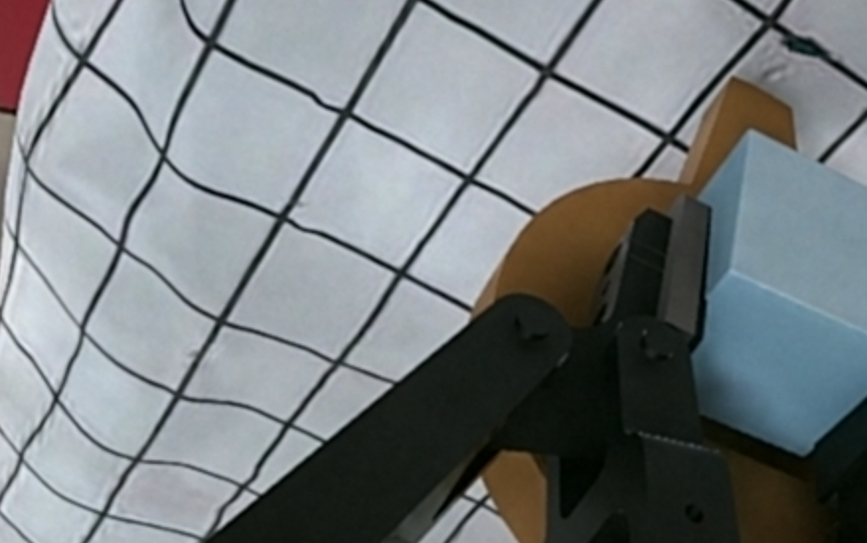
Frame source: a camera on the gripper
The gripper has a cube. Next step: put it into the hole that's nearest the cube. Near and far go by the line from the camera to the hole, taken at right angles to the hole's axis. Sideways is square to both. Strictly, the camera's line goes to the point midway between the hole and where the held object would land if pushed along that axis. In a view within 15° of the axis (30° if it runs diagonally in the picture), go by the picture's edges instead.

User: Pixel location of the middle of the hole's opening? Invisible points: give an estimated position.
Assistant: (738, 370)

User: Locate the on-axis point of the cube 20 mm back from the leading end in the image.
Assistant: (783, 285)

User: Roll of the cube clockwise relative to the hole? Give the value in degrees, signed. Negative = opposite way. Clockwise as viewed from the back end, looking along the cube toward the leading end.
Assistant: 0

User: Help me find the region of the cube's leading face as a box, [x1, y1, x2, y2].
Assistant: [632, 241, 812, 458]

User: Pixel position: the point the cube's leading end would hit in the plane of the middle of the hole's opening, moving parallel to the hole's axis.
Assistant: (721, 354)

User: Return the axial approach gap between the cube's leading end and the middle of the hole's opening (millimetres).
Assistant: 3.3

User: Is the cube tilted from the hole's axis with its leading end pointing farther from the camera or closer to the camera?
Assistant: Farther

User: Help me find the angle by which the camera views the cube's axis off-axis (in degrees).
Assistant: 45

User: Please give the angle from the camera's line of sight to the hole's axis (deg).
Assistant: 48

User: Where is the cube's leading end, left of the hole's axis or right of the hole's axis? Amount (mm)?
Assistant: 4.3 mm left

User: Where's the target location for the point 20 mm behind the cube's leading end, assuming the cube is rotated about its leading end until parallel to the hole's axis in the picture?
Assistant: (786, 282)

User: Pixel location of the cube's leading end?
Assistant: (730, 344)
